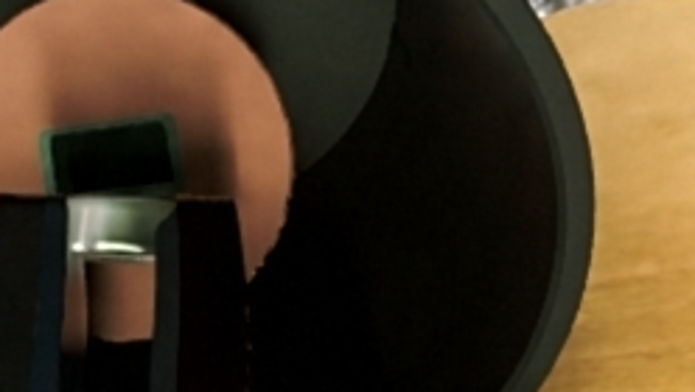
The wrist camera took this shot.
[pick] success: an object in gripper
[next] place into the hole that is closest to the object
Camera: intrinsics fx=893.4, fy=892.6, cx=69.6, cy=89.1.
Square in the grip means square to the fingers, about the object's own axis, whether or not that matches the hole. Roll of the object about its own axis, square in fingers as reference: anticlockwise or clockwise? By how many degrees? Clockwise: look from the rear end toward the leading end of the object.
Clockwise, 2 degrees
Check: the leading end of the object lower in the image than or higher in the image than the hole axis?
Lower
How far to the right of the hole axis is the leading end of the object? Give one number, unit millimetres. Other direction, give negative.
+2.8
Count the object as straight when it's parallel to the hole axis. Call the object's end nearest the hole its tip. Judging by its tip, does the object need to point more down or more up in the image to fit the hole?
up
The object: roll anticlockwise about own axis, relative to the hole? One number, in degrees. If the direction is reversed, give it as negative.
-10
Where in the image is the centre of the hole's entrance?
[110, 161]
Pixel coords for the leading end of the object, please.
[130, 242]
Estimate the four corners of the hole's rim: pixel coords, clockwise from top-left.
[47, 135], [165, 119], [175, 188], [57, 203]
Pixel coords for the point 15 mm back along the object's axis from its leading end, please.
[125, 232]
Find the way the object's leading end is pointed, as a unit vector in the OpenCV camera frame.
[0.10, 0.22, 0.97]
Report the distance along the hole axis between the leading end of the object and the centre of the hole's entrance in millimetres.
Hard to tell from nearly end-on: about 0 to 10 mm. A look from the side would help.
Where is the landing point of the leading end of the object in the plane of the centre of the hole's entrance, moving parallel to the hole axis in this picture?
[134, 235]
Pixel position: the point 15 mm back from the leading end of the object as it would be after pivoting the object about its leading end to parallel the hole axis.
[117, 263]
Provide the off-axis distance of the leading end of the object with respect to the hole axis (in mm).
9.0 mm
